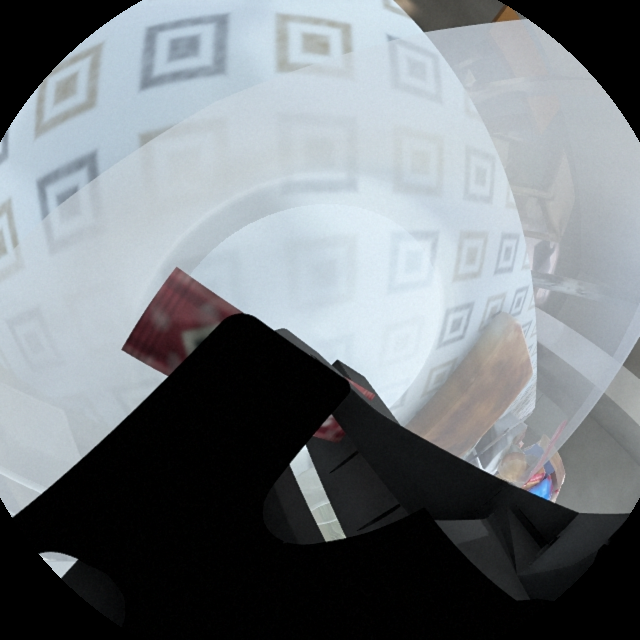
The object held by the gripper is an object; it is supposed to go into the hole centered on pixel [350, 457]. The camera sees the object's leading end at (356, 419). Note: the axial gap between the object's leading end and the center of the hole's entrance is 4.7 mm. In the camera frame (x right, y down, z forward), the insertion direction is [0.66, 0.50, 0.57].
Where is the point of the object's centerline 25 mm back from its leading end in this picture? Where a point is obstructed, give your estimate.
(317, 403)
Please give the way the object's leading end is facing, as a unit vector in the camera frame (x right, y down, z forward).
[0.66, 0.51, 0.55]
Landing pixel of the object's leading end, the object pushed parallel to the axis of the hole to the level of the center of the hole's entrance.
(362, 422)
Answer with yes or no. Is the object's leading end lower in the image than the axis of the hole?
No
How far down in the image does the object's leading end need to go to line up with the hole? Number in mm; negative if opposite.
16.4
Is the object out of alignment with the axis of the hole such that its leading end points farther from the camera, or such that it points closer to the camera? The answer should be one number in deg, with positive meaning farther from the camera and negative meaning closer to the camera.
-1
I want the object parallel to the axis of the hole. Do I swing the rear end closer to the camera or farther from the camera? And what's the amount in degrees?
1 deg closer
